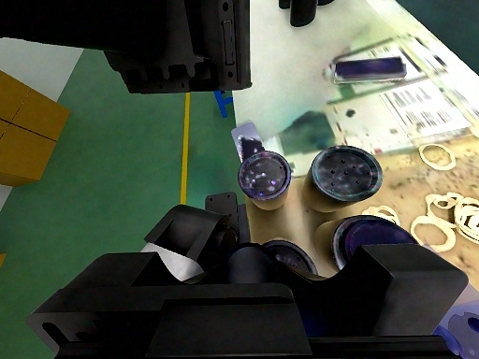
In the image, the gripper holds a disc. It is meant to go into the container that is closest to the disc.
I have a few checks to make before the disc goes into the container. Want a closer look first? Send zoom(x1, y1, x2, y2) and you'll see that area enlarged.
zoom(150, 120, 370, 340)
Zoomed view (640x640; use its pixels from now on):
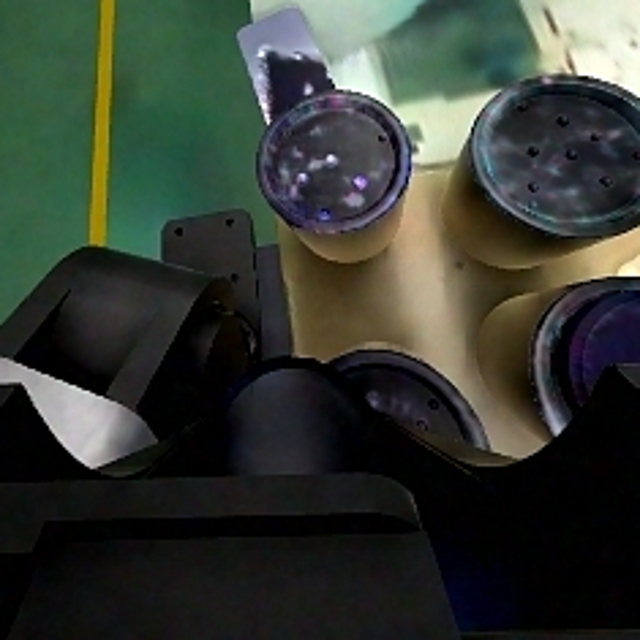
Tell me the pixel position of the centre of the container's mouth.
(384, 458)
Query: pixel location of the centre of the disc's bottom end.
(293, 443)
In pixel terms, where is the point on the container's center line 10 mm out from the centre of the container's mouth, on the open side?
(384, 467)
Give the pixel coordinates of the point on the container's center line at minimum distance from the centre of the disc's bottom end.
(384, 466)
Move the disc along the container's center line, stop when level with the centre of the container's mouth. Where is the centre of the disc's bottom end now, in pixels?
(298, 436)
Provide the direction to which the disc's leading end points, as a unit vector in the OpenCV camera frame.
[0.04, 0.37, 0.93]
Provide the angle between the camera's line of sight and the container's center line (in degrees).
14 degrees
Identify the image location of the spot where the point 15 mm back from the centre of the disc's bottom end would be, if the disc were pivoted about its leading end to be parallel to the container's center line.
(285, 455)
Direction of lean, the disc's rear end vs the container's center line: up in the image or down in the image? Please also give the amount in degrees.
up, 1 degree
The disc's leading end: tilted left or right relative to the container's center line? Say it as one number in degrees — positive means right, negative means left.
-13
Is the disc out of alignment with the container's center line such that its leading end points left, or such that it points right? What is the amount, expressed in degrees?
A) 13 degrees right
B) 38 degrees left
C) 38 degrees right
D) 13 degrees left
D
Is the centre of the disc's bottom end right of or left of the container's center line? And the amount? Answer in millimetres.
left, 31 mm
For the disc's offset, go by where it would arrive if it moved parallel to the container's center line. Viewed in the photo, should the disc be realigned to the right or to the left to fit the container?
Right
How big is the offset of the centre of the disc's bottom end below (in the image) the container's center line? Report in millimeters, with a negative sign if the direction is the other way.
-5
